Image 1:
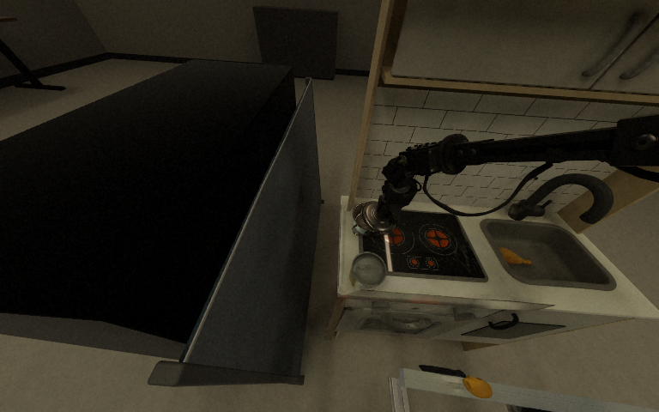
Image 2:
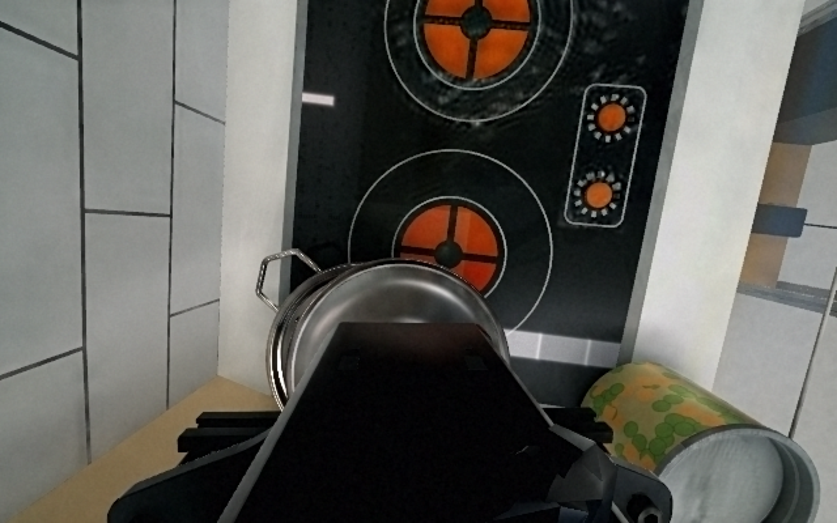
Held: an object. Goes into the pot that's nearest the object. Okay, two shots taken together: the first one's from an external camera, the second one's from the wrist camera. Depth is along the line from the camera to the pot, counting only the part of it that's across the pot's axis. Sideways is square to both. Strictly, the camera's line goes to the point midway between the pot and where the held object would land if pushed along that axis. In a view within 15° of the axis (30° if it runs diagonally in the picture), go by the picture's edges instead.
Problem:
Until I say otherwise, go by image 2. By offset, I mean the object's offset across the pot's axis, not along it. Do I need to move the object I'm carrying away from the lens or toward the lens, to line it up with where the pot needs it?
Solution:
I need to move it away from the lens.

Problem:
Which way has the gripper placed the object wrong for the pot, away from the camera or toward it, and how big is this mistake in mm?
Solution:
Toward the camera, 14.3 mm.

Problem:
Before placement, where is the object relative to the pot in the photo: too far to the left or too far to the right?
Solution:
It's too far to the right.

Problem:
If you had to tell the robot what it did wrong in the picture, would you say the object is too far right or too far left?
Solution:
I'd say it's too far right.

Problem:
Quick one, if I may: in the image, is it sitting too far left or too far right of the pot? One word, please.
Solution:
right

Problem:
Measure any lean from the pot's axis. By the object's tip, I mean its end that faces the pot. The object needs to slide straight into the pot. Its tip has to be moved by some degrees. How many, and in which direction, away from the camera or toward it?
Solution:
14 degrees, toward the camera.

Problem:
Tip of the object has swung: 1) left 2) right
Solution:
1

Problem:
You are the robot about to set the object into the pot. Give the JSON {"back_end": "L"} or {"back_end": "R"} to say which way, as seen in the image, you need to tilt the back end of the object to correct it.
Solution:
{"back_end": "L"}

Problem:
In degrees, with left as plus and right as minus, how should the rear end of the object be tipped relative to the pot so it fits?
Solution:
+3°
